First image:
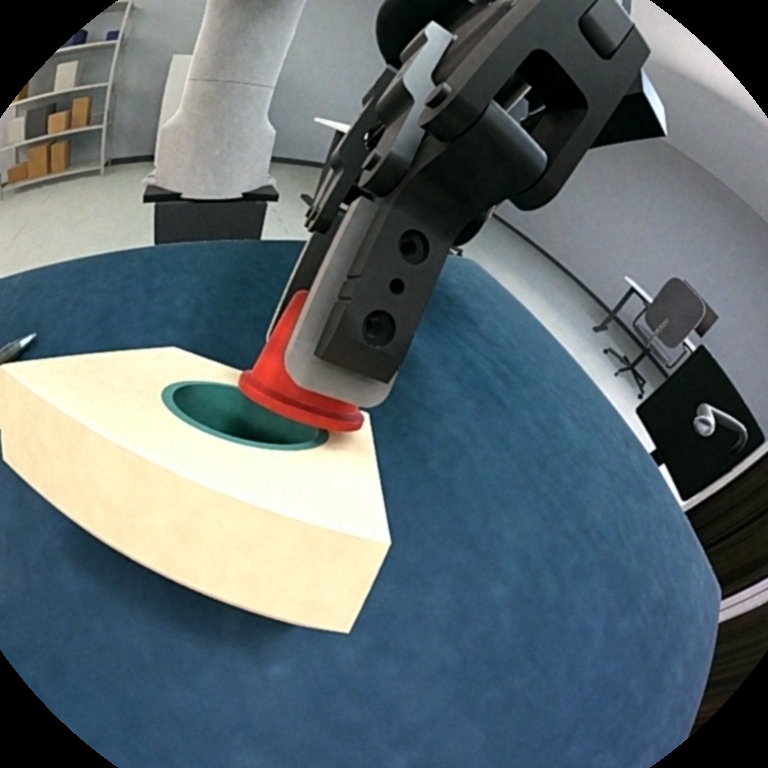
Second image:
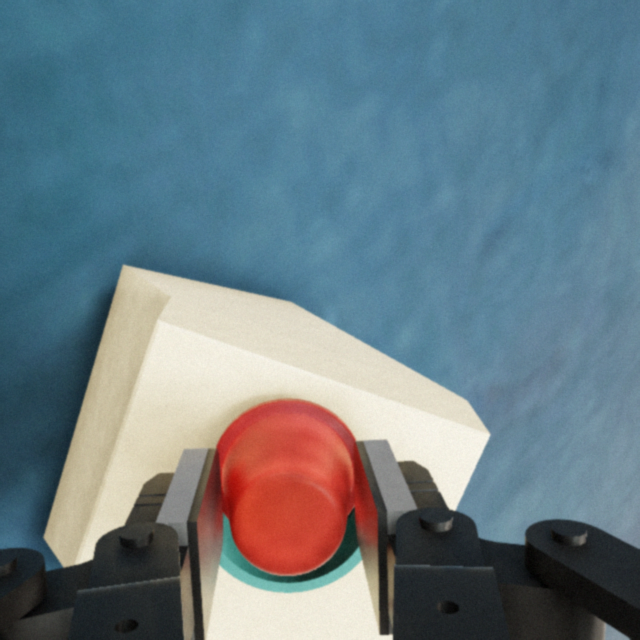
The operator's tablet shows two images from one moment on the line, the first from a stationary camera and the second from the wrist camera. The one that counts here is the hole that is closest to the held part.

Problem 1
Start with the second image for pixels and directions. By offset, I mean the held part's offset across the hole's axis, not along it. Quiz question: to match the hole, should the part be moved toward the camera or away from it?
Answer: Away from it

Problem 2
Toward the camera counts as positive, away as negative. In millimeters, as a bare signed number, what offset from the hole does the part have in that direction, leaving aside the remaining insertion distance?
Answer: 13.1

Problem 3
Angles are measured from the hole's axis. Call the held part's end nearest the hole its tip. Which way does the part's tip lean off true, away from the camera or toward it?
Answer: Away

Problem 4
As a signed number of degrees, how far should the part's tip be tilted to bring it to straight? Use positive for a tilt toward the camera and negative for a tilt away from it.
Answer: +3°
